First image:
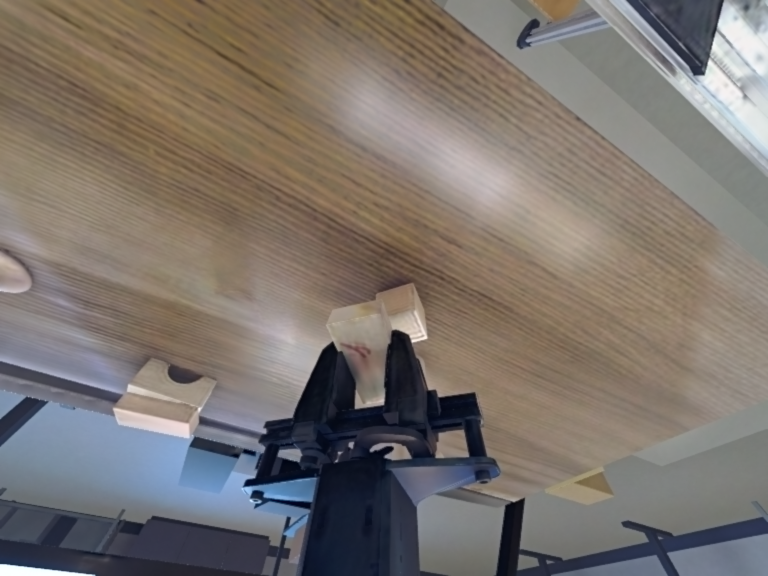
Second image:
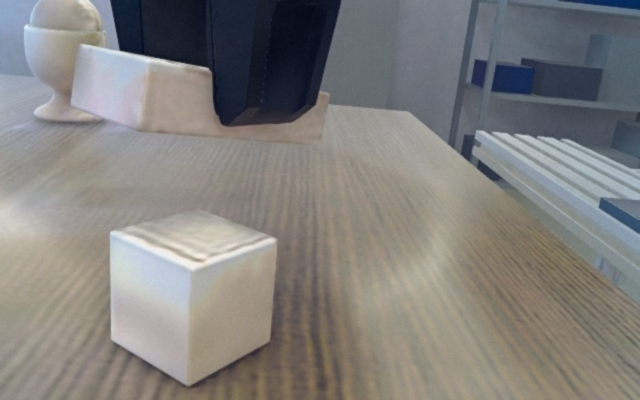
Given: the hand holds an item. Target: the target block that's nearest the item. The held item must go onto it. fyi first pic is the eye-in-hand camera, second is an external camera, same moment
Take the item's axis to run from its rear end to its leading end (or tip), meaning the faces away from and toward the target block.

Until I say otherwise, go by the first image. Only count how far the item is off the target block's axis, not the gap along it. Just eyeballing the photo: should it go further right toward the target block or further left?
It should go further right.

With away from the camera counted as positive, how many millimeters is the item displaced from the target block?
-8.1 mm

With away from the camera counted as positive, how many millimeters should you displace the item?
8.1 mm

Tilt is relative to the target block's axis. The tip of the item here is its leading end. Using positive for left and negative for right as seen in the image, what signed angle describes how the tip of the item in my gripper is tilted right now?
-2°

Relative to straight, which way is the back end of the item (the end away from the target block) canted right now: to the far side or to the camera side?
Camera side

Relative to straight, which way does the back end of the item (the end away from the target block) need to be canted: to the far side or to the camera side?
Far side

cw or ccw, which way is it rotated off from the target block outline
cw

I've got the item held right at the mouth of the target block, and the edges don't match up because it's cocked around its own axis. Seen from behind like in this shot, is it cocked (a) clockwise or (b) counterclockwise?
a

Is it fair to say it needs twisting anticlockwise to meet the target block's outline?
Yes
